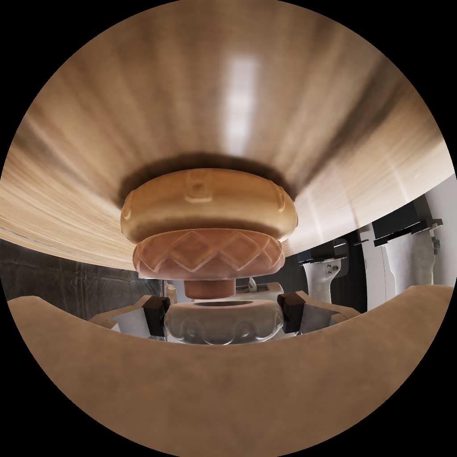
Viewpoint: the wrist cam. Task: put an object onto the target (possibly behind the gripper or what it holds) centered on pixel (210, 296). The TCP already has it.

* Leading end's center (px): (223,303)
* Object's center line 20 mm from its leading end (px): (225,338)
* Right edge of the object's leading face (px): (273,299)
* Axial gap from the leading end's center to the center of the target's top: 4 mm
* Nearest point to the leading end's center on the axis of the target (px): (211,304)
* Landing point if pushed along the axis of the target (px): (222,295)
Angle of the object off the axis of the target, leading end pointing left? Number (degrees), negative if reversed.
-1
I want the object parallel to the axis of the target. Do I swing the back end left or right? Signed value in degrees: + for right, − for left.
1
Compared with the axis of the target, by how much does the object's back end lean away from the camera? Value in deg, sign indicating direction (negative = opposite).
-5
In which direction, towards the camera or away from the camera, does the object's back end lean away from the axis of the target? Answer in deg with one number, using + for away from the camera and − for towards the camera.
-5
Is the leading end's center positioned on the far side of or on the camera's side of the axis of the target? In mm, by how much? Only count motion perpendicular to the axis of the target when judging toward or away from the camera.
Hard to tell from this view: probably between 12 mm to the camera's side and 6 mm to the far side. A closer look or another angle would help.
